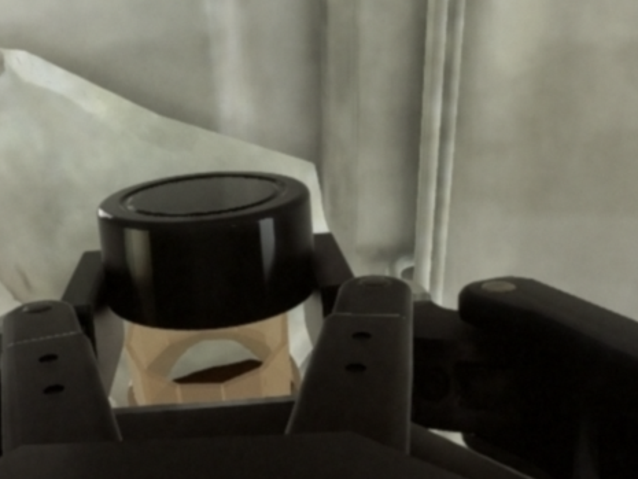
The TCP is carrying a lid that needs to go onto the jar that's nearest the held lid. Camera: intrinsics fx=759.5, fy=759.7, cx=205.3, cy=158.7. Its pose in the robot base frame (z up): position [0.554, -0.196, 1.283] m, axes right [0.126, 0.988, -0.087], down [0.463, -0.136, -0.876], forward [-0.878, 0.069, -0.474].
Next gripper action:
Swing the lid's rear end 17° to the near side, pivoting on its lower end. Shift the lid 2 mm left and 8 mm to the far side. Then push it straight on.
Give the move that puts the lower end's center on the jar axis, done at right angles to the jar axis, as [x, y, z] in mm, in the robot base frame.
[-7.7, -1.4, 0.0]
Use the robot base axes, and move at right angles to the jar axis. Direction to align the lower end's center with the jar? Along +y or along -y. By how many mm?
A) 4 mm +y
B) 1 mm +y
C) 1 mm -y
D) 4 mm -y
C
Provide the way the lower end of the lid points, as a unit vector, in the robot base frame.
[0.30, -0.03, -0.95]
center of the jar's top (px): (207, 327)
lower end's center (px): (211, 287)
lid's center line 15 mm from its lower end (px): (205, 218)
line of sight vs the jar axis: 49°
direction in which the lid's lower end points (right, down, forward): [0.09, 0.98, 0.19]
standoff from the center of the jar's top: 17 mm
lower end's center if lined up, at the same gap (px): (200, 267)
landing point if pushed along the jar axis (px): (217, 349)
